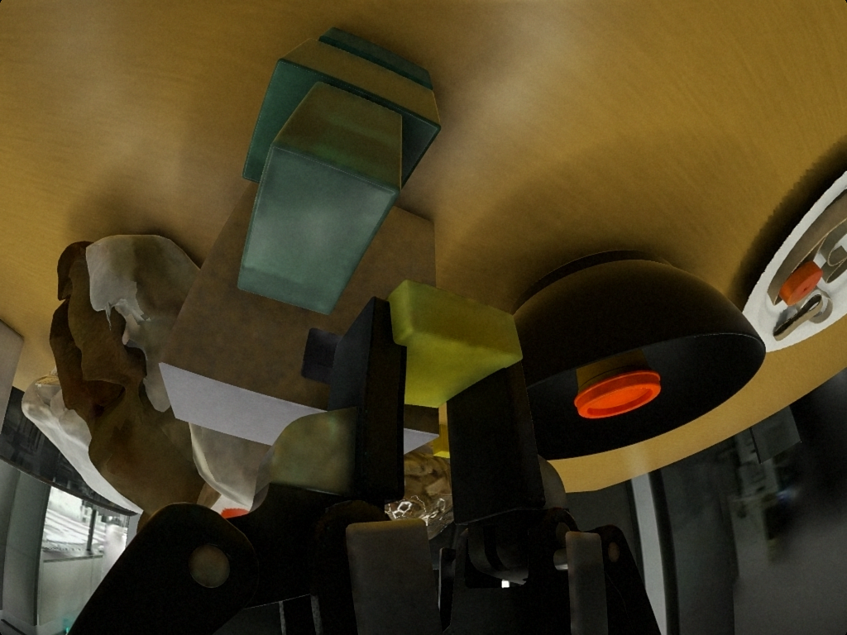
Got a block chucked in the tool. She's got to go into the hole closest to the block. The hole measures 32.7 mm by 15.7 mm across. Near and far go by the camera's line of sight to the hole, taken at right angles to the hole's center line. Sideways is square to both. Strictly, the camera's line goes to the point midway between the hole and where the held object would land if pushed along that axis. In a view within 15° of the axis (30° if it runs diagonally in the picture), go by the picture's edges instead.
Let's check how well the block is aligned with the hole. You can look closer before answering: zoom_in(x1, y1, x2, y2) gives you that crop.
zoom_in(240, 240, 540, 540)
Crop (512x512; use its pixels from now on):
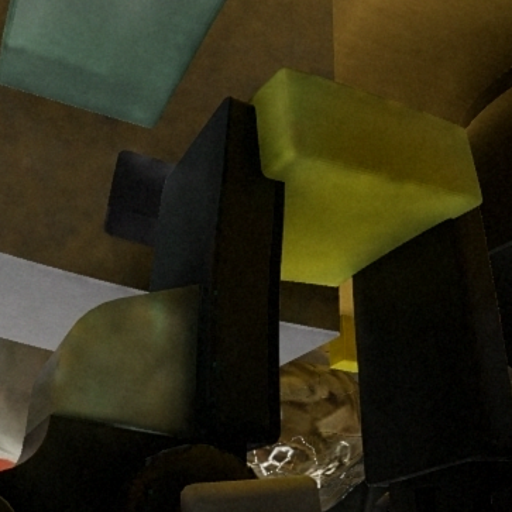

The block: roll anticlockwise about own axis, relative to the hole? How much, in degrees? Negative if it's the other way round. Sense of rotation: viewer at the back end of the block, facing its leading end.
7.0

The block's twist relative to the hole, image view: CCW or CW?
CCW

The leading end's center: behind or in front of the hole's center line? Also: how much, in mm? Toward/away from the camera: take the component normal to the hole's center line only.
1 mm in front

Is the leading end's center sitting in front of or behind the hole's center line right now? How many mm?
1 mm in front

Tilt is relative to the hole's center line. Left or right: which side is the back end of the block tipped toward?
Right

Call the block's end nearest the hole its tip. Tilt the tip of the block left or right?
Right

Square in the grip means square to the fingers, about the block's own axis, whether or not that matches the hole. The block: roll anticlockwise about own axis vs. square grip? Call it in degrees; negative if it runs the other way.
6.6

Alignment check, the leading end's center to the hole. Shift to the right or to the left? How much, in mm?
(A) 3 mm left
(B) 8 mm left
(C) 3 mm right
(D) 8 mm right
B

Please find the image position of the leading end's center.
[255, 243]

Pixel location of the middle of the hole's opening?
[209, 216]

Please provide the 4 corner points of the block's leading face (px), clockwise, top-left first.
[168, 191], [327, 223], [335, 289], [167, 266]

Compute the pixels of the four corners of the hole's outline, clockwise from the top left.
[120, 145], [300, 200], [299, 283], [101, 233]

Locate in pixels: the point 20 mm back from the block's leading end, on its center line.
[329, 185]

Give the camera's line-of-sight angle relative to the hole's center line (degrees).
33.8

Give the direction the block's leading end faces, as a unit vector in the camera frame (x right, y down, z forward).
[-0.54, 0.50, 0.67]

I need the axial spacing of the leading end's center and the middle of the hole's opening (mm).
5

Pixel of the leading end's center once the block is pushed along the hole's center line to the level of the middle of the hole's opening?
[242, 255]

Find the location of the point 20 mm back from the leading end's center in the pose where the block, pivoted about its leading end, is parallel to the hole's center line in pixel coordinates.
[321, 182]
